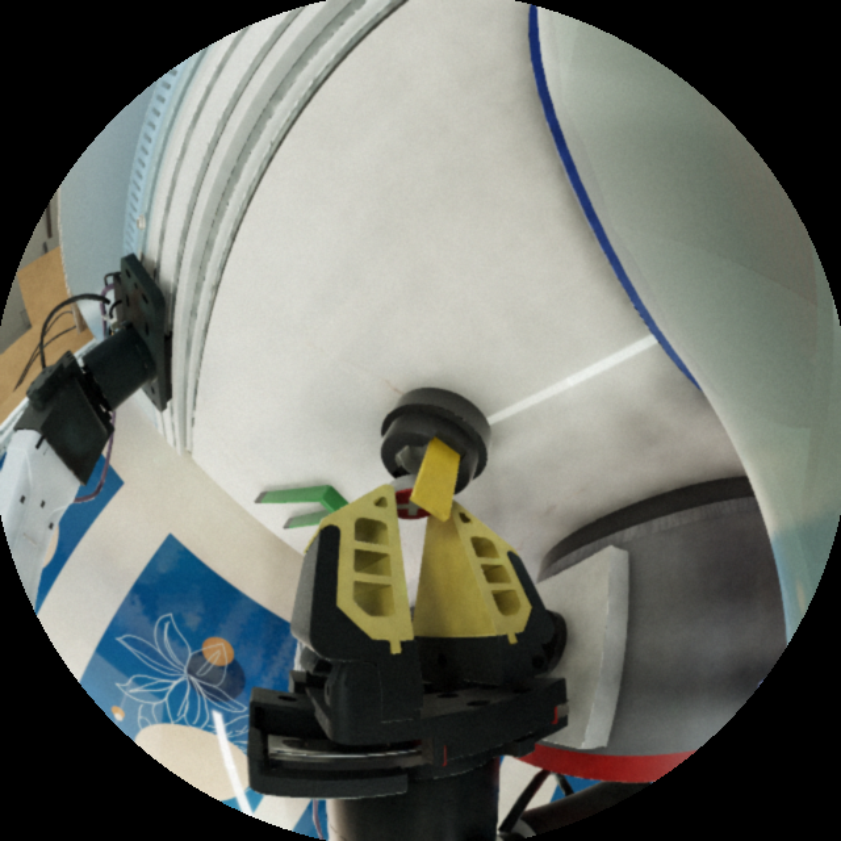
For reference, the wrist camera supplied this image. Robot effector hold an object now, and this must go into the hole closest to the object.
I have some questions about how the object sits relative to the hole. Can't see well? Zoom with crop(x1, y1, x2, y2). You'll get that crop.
crop(360, 400, 500, 540)
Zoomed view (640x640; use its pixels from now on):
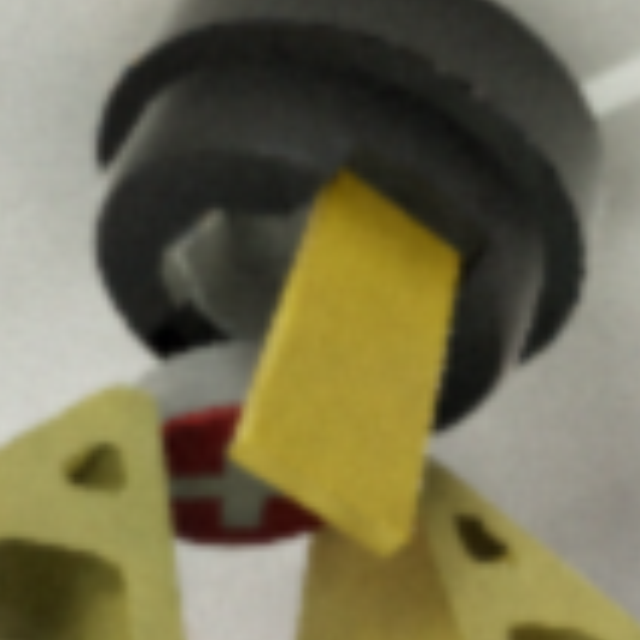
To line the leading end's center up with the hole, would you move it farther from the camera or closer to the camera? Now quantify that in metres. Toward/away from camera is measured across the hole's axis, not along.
closer, 0.0004 m
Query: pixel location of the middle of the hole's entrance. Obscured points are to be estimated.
(280, 322)
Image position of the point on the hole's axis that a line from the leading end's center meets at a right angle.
(237, 412)
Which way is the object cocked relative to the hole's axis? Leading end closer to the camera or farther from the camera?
farther
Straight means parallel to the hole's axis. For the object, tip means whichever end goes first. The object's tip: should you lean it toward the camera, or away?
toward
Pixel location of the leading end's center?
(238, 414)
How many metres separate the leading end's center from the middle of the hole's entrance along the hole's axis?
0.0114 m
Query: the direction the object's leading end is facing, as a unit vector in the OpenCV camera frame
[-0.09, -0.64, 0.76]
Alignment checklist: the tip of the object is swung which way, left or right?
left
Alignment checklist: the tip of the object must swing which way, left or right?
right
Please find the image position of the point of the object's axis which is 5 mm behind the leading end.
(242, 459)
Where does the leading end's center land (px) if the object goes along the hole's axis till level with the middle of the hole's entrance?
(280, 325)
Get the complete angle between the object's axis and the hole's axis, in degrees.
25°
